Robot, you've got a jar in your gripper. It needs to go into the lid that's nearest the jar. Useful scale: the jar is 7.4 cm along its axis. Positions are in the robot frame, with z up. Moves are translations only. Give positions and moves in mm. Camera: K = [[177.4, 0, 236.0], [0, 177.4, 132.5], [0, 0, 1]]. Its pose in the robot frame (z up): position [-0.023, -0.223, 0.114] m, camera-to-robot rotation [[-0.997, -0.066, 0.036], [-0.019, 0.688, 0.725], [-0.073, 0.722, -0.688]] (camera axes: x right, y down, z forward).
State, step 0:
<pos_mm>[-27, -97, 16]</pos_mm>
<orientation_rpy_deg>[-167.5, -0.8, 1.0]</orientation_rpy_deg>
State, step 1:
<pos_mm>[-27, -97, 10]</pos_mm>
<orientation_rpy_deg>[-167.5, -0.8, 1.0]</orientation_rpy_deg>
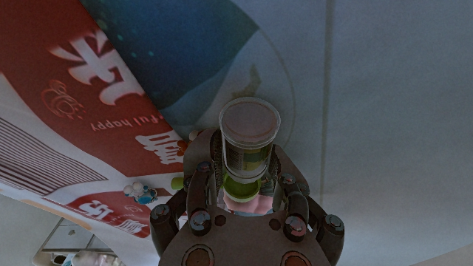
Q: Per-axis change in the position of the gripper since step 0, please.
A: [0, 0, -6]
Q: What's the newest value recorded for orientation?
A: [-167.5, -0.8, 1.0]
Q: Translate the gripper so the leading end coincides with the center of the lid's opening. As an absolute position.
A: [-25, -73, 12]
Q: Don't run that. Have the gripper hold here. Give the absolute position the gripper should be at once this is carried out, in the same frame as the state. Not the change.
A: [-27, -97, 10]
